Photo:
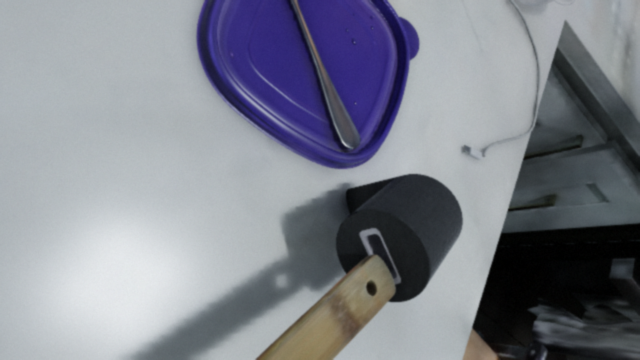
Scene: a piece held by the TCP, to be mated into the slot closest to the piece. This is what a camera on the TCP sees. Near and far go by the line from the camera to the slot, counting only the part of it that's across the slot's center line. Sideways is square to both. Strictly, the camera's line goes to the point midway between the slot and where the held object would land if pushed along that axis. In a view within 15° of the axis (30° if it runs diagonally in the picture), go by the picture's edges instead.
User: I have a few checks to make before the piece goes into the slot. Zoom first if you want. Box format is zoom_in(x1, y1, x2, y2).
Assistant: zoom_in(270, 200, 430, 360)
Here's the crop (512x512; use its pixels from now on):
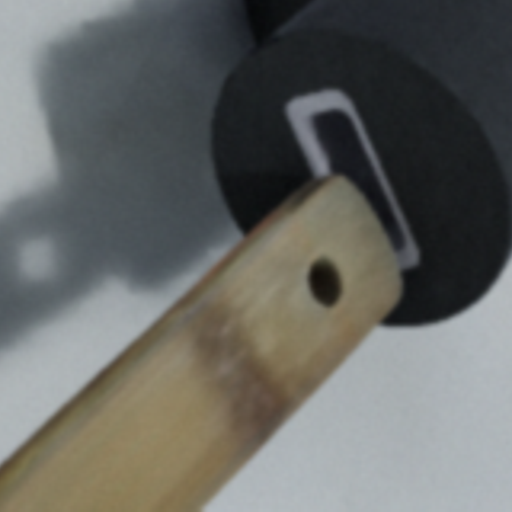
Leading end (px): (368, 225)
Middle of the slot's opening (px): (352, 183)
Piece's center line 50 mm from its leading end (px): (192, 395)
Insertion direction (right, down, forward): [0.53, -0.32, 0.78]
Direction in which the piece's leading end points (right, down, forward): [0.62, -0.35, 0.70]
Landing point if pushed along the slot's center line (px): (369, 223)
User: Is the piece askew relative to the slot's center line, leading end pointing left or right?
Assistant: Right
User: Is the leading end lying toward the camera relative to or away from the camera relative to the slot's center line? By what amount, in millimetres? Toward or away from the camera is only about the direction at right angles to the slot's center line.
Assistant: Away, 4.1 mm
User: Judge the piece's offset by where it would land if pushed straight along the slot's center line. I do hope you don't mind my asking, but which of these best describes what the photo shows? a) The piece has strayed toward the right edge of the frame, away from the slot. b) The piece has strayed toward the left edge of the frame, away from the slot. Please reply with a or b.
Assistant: a
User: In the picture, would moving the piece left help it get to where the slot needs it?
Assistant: Yes
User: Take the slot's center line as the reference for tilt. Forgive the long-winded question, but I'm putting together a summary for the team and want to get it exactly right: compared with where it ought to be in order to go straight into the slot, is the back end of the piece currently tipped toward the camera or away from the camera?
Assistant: Away
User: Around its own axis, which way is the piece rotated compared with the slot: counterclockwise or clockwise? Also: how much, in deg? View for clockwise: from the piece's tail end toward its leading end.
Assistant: Counterclockwise, 5°
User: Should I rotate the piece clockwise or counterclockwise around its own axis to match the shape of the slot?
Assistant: Clockwise
